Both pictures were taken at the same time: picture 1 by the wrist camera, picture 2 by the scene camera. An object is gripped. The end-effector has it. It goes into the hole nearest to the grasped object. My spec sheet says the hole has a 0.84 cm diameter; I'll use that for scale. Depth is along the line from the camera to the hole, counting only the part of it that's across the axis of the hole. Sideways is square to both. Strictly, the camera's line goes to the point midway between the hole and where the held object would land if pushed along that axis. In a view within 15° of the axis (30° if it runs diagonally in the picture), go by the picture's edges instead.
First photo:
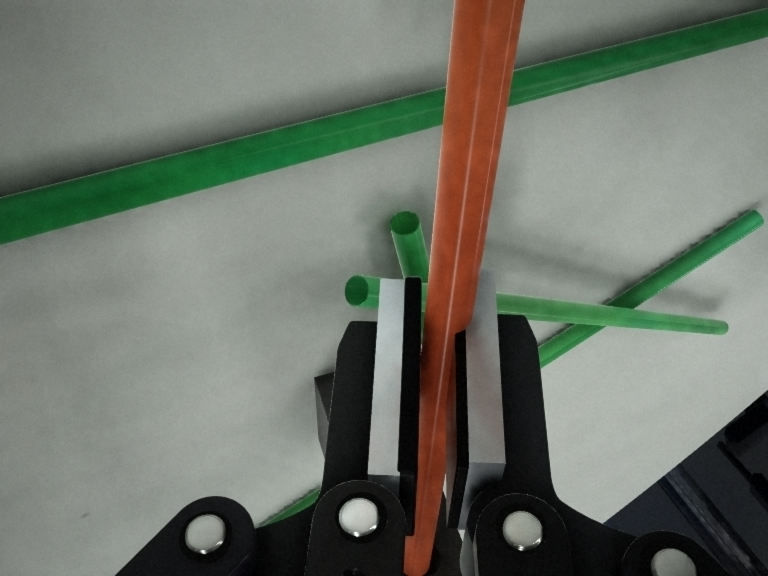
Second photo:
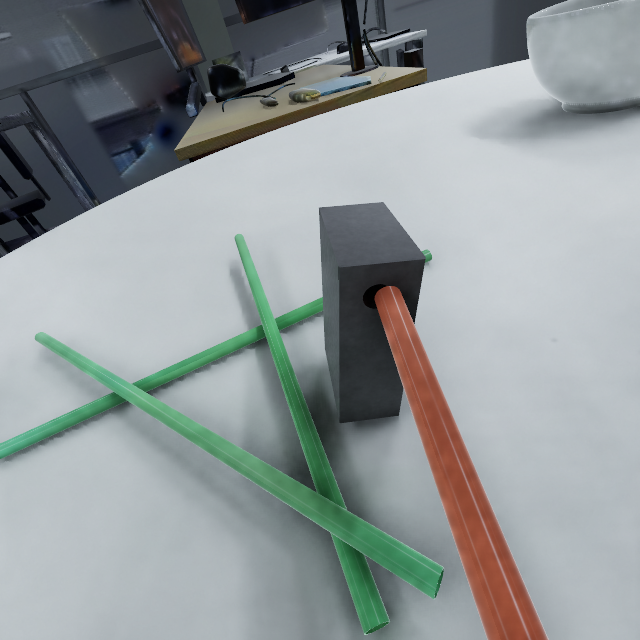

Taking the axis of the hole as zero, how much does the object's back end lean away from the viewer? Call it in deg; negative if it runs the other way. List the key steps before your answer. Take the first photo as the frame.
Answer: If it were straight, the object would be seen about 17° from end-on
It's seen about 22° from end-on
Its back end leans 22 - 17 = 5° away from the viewer, so its leading end points toward the viewer
Answer: 5
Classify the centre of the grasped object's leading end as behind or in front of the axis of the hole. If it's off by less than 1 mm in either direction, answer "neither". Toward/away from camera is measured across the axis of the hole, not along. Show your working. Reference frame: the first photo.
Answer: The first photo: leading end at (414, 562), hole at (424, 559)
The second photo: leading end at (387, 296), hole at (377, 296)
Let g be the gap along the axis, d the offset away from the first photo's camera, and s the offset to the right in the first photo
s ≈ -2.1 mm
In the first photo it looks -1.5 mm out along the axis: 0.29 g + 0.96 d + 0.02 s = -1.5
In the second photo it looks 1.1 mm out along the axis: 0.62 g + 0.43 d - 0.66 s = 1.1
Solving: g = 0.7 mm, d = -1.7 mm
Answer: In front
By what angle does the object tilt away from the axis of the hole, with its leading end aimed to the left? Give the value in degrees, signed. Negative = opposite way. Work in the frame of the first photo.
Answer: -2
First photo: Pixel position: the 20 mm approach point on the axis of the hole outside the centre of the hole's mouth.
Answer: (431, 533)
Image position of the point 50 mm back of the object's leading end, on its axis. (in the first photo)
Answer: (427, 465)
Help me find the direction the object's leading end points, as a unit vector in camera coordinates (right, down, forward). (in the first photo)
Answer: [-0.02, 0.65, 0.76]
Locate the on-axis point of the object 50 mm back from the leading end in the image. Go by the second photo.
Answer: (457, 477)
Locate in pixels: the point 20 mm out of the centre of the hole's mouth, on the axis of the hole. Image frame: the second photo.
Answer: (398, 343)
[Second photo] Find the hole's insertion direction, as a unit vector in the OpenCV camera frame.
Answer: [-0.12, -0.62, 0.78]
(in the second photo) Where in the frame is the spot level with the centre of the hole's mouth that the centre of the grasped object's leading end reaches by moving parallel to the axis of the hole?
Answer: (386, 294)
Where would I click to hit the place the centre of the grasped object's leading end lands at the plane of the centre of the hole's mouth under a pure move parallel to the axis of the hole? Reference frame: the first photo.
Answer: (414, 563)
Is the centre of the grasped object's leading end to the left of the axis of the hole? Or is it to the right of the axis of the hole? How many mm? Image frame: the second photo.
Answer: Right, 2.6 mm
